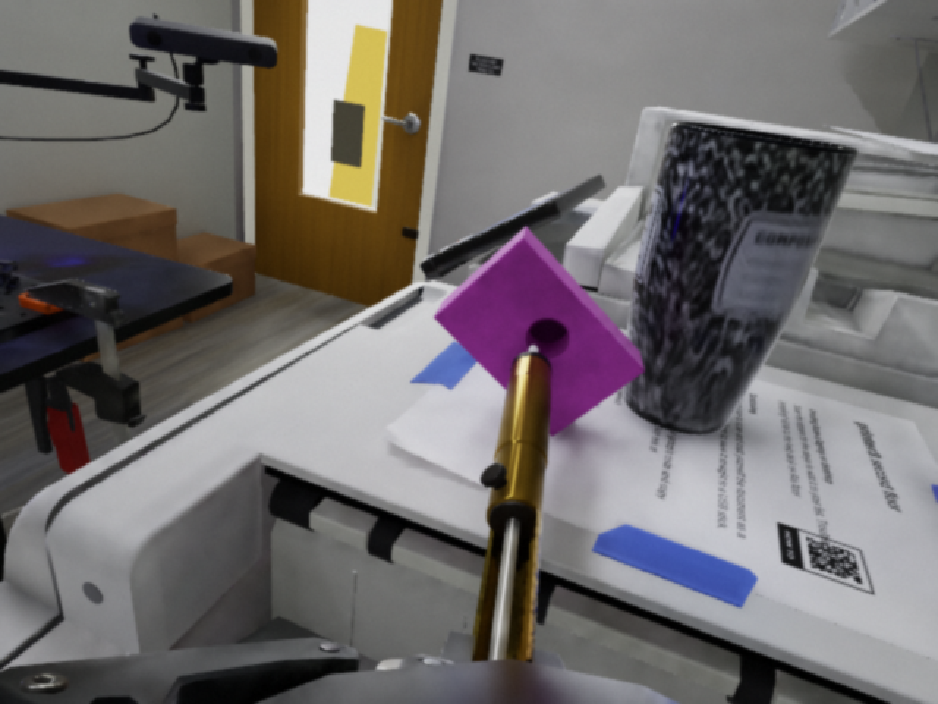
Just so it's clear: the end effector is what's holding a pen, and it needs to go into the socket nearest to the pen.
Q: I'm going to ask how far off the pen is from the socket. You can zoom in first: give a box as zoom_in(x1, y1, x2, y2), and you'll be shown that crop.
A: zoom_in(510, 270, 660, 420)
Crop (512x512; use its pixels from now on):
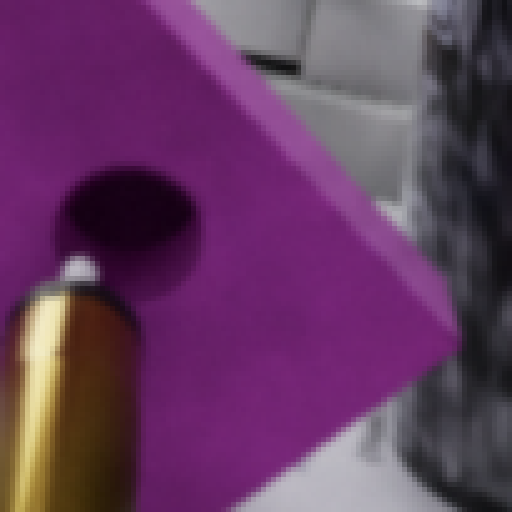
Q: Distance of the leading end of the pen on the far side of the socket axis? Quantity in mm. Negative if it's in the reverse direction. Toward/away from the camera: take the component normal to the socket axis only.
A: +6
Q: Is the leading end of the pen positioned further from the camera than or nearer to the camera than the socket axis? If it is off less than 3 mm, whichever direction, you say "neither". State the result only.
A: further
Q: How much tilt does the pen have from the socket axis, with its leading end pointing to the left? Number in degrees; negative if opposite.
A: 0
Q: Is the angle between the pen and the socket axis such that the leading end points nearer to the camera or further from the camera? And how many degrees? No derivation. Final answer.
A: 3 degrees nearer
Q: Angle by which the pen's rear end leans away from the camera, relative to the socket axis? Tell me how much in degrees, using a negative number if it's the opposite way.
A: +3
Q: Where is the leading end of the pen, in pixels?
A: (80, 272)
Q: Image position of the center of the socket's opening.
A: (127, 236)
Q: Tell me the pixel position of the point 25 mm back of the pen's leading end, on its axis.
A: (70, 356)
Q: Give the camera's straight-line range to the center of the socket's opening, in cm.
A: 30.0 cm
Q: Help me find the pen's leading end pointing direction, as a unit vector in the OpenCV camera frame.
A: [0.15, -0.45, 0.88]
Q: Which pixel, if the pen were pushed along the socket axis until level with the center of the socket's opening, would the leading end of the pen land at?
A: (80, 271)
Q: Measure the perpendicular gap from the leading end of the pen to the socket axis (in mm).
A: 9
